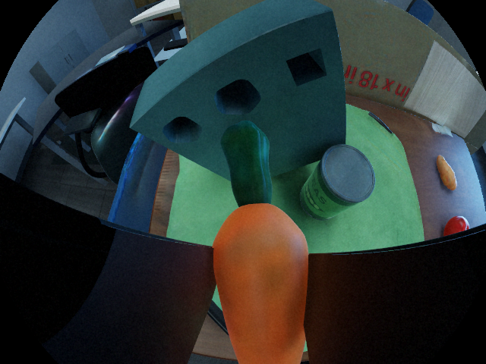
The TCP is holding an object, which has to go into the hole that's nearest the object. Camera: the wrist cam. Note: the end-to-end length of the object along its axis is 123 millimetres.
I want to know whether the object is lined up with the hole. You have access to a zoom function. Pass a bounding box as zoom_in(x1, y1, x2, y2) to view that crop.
zoom_in(80, 20, 380, 320)
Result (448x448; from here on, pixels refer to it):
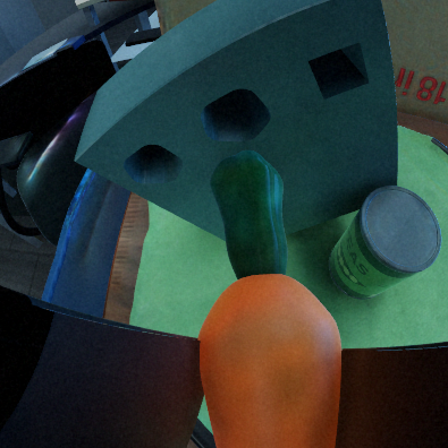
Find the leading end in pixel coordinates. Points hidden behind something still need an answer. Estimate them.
(242, 161)
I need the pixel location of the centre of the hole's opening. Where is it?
(236, 118)
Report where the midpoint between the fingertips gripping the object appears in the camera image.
(266, 364)
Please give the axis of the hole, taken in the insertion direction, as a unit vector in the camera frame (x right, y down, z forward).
[-0.15, -0.91, 0.39]
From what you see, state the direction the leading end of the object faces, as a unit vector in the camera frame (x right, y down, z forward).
[-0.13, -0.94, 0.32]
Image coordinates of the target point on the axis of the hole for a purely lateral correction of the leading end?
(245, 160)
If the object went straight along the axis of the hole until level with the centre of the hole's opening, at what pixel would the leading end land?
(233, 119)
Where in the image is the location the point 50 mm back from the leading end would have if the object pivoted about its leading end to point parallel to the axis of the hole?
(280, 373)
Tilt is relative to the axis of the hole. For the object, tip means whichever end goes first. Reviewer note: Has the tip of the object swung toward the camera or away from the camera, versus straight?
The tip has swung 3.8° toward the camera.
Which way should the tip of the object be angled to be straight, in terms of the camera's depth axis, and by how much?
Away from the camera, 3.8°
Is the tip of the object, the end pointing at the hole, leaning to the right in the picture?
Yes
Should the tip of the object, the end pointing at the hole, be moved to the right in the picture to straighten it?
No
